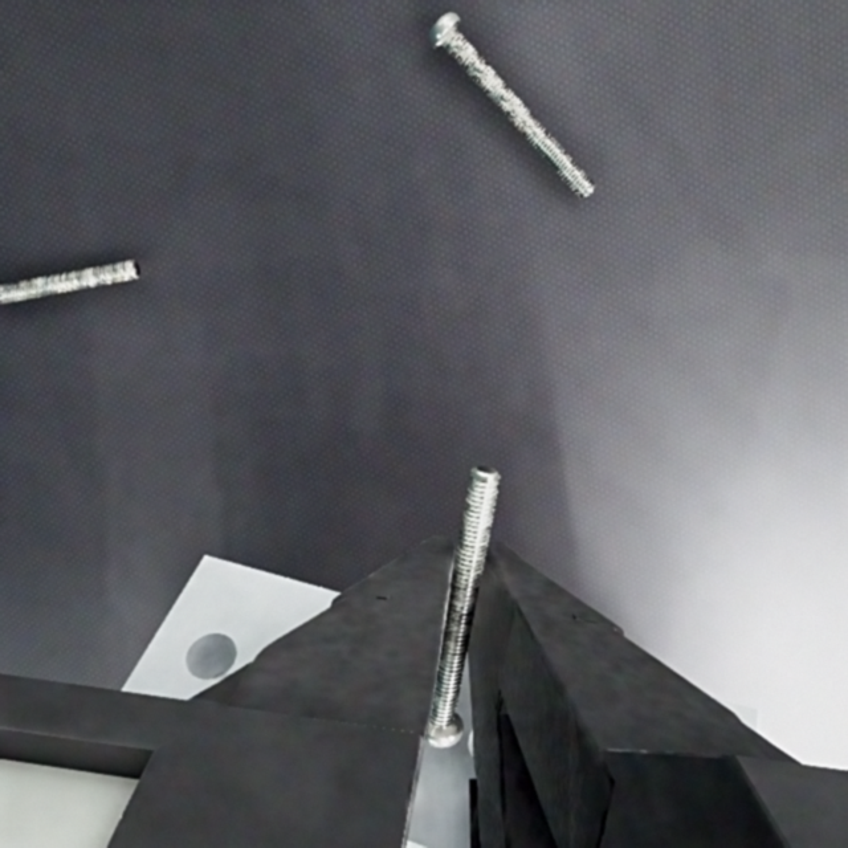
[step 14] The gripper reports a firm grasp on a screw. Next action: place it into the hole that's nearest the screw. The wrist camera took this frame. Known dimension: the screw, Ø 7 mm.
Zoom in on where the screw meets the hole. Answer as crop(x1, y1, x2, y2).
crop(330, 578, 600, 848)
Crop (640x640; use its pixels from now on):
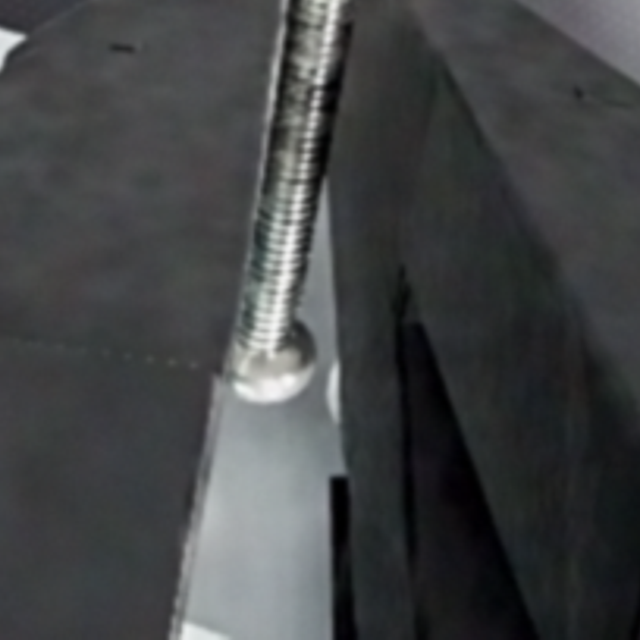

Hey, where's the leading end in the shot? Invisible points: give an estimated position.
(254, 375)

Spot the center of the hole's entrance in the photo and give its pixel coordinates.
(393, 394)

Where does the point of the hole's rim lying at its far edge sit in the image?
(395, 331)

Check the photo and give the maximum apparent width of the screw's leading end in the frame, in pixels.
113 px

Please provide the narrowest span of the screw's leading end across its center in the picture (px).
77 px

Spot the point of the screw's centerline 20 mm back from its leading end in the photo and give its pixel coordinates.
(305, 99)

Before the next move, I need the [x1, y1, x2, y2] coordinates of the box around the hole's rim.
[328, 331, 458, 460]

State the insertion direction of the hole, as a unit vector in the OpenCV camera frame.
[0.01, 0.70, 0.71]

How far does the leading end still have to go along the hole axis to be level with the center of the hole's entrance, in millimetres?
5.3 mm

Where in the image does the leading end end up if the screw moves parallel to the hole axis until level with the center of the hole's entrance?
(254, 410)

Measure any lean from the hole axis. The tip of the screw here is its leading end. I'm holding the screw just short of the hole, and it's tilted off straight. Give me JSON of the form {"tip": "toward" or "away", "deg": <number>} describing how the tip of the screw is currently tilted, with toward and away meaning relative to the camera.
{"tip": "toward", "deg": 27}

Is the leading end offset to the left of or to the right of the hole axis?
left

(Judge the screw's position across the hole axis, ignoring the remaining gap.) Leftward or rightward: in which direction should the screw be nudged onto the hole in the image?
Rightward

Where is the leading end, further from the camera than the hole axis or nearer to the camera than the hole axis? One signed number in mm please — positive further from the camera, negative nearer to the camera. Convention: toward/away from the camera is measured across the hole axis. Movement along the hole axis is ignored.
-1.9

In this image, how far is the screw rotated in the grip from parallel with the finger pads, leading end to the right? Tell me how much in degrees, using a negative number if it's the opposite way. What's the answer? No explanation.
1

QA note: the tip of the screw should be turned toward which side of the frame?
Right

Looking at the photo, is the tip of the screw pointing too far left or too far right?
It's pointing too far left.
